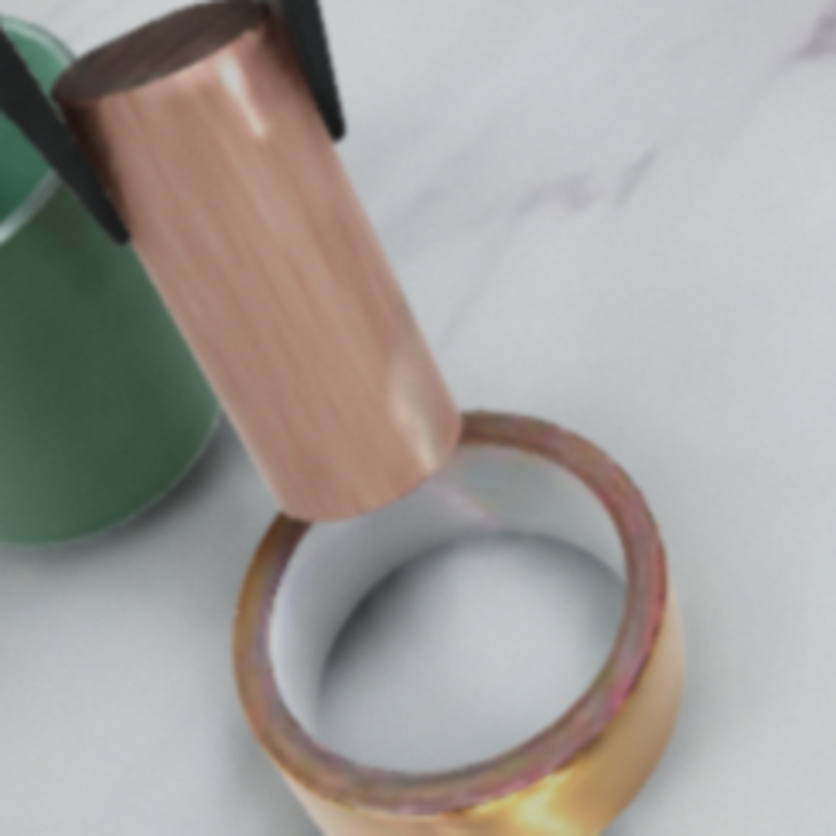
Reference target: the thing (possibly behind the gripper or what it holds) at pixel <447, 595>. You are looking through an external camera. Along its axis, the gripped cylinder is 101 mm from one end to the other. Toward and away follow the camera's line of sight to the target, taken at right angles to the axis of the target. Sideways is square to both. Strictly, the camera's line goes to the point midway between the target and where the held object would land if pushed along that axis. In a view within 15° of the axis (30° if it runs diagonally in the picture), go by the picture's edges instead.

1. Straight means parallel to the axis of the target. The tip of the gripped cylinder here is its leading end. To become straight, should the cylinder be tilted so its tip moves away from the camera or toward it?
It should be tilted so its tip moves away from the camera.
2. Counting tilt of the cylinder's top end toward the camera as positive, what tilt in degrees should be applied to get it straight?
22°
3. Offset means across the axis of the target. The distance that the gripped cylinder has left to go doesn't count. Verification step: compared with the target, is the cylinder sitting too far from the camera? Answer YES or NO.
YES
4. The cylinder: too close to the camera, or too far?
Too far
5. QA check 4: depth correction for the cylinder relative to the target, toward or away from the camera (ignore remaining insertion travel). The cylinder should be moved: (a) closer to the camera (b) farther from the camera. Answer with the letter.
a
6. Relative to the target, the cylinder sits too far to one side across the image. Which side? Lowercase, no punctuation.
left
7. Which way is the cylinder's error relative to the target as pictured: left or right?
Left
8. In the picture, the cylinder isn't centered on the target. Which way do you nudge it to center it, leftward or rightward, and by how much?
Rightward, 2.2 mm
